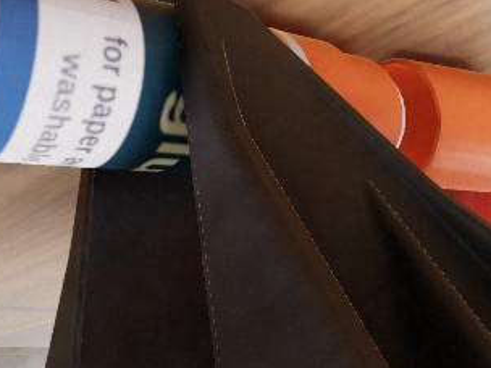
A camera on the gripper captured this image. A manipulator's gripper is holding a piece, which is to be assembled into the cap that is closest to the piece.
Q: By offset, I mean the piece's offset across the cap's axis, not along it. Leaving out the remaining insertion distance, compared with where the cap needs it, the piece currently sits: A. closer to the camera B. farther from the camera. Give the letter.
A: A
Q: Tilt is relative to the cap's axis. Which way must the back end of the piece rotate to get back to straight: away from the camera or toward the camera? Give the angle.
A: Away from the camera, 11.1°
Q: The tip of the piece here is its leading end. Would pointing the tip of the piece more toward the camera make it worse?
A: No
